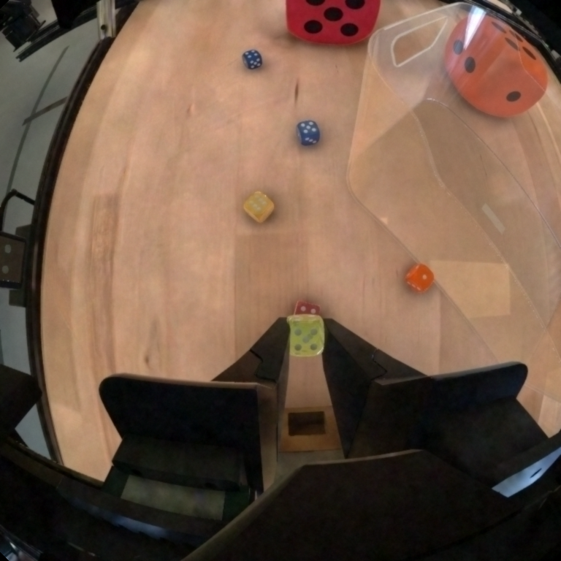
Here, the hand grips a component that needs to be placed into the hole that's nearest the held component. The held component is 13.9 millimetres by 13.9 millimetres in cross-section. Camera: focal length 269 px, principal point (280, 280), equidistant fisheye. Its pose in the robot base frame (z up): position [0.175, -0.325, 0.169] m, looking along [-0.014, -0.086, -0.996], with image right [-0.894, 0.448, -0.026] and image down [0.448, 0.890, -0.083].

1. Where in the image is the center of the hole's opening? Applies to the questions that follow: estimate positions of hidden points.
(307, 422)

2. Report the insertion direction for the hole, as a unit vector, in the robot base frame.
[0.41, 0.89, -0.22]

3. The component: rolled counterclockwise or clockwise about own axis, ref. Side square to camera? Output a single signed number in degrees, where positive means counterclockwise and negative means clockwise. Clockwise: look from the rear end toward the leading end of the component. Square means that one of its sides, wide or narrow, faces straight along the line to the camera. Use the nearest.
+5

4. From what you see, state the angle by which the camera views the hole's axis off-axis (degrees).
52

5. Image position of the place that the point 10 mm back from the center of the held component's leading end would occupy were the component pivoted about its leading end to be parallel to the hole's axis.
(304, 327)

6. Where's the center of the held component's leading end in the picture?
(304, 350)

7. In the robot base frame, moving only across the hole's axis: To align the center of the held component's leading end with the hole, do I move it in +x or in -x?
-x

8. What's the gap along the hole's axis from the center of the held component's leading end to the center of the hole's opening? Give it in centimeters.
3.79 cm

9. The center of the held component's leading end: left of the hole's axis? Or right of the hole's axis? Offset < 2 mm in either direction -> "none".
none

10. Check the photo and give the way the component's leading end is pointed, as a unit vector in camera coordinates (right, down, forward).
[0.02, 1.00, 0.08]

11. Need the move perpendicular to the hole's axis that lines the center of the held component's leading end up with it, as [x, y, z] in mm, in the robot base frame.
[-1.4, 0.4, -0.9]

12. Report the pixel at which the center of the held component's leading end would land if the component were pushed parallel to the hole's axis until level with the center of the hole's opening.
(304, 424)

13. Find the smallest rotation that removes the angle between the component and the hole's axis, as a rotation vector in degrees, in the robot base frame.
[-3, 2, 1]

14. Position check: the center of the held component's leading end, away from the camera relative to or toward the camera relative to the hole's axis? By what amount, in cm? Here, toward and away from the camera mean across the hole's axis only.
0.10 cm toward
